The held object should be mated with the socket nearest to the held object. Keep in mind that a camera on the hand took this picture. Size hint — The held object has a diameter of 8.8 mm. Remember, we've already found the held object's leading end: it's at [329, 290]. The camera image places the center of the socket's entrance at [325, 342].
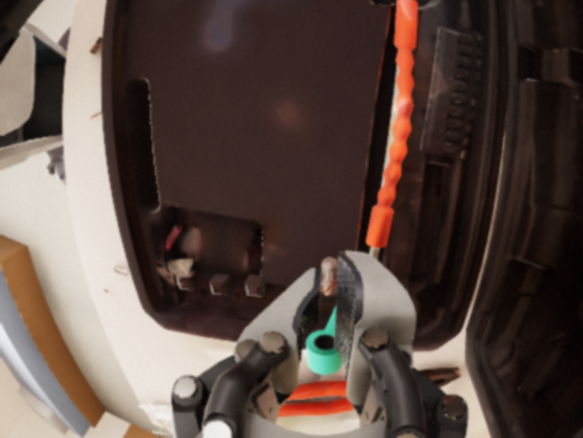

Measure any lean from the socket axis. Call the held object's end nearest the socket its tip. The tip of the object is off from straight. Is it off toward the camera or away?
away
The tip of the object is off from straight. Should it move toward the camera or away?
toward
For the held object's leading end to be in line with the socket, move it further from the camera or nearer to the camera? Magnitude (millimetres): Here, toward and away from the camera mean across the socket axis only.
Nearer, 1.6 mm
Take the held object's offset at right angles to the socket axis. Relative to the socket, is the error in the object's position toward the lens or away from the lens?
Away from the lens
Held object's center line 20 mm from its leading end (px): [330, 262]
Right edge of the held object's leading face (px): [338, 290]
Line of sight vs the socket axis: 46°
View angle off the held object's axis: 37°
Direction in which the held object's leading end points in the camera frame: [0.00, 0.75, 0.66]
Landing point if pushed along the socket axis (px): [328, 340]
